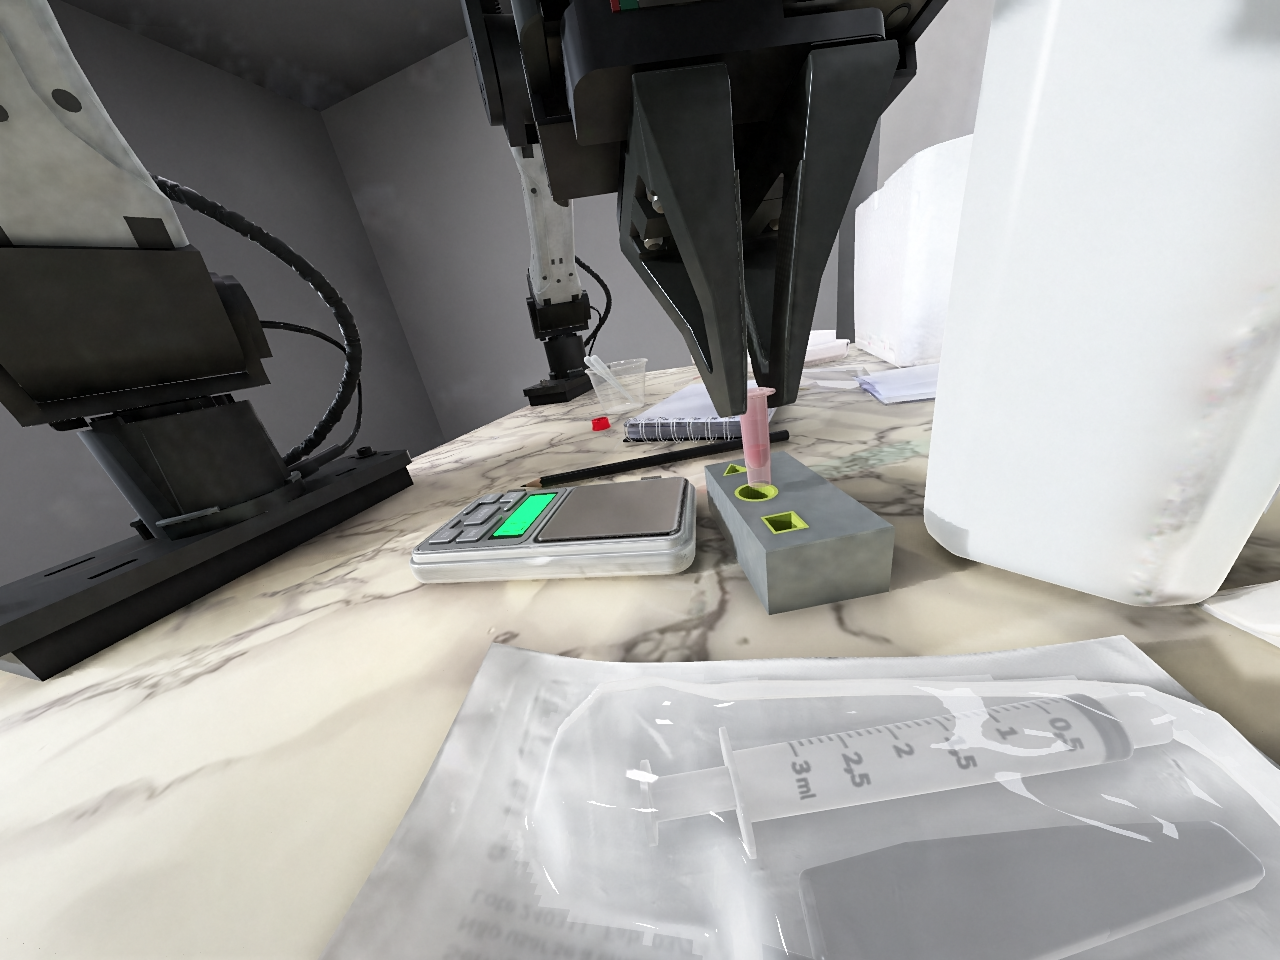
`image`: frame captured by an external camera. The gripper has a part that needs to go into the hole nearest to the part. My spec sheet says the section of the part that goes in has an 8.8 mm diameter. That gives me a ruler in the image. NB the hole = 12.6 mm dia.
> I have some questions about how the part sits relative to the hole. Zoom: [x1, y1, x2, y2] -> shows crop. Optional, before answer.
[670, 400, 800, 530]
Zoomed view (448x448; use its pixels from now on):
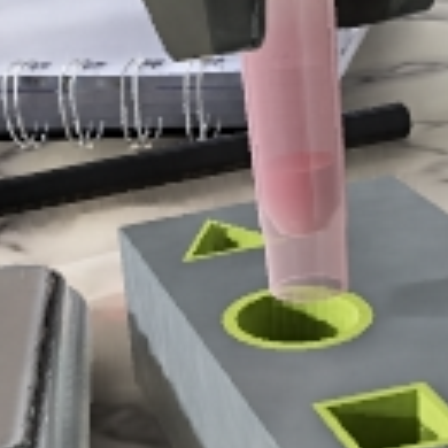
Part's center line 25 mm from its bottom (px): [288, 48]

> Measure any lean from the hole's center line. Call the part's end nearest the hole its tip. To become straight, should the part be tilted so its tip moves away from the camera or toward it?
It should be tilted so its tip moves away from the camera.

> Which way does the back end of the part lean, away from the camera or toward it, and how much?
Away from the camera, 4 degrees.

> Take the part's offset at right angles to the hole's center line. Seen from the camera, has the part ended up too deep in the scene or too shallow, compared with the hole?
Too shallow

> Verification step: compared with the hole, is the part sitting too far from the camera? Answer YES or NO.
NO
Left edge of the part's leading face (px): [269, 290]
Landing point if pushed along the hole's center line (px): [311, 328]
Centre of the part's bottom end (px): [309, 287]
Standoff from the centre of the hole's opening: 5 mm
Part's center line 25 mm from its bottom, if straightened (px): [296, 51]
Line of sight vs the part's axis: 69 degrees
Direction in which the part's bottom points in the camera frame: [0.18, 0.93, 0.31]
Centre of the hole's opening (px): [296, 316]
